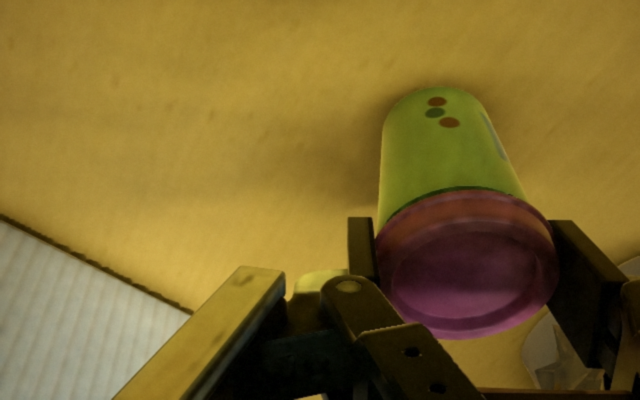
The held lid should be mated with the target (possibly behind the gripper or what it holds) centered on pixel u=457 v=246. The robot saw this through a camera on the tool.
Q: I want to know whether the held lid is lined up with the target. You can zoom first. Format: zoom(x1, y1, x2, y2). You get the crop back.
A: zoom(330, 90, 610, 370)
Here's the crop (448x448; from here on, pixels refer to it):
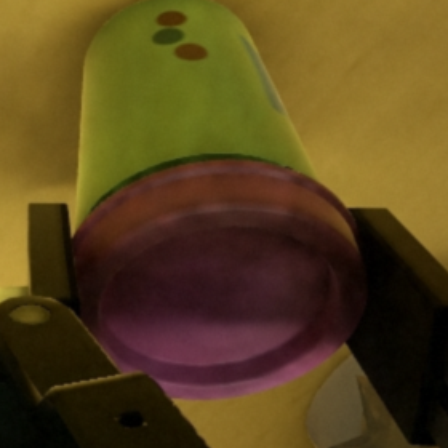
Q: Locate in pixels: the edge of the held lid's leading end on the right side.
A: (360, 244)
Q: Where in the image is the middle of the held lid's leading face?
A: (208, 271)
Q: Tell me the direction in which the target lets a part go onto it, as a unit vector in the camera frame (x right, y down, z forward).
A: [0.03, -0.67, 0.74]
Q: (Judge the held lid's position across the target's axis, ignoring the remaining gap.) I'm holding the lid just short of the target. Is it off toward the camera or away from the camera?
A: It's off toward the camera.
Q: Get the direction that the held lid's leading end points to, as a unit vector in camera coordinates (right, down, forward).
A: [0.02, -0.65, 0.76]
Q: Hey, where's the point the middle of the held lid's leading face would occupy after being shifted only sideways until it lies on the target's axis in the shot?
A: (208, 278)
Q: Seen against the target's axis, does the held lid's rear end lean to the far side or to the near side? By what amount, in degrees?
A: 1° to the near side
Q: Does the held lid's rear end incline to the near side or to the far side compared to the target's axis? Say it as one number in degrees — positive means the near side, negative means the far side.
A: 1
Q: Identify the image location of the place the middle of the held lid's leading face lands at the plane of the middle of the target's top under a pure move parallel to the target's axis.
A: (202, 243)
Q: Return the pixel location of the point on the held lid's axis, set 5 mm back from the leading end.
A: (213, 293)
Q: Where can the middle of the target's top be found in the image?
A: (203, 251)
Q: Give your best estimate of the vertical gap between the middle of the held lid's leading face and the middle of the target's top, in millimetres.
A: 6.3
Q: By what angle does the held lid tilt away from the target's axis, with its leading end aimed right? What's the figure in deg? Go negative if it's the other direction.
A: -1
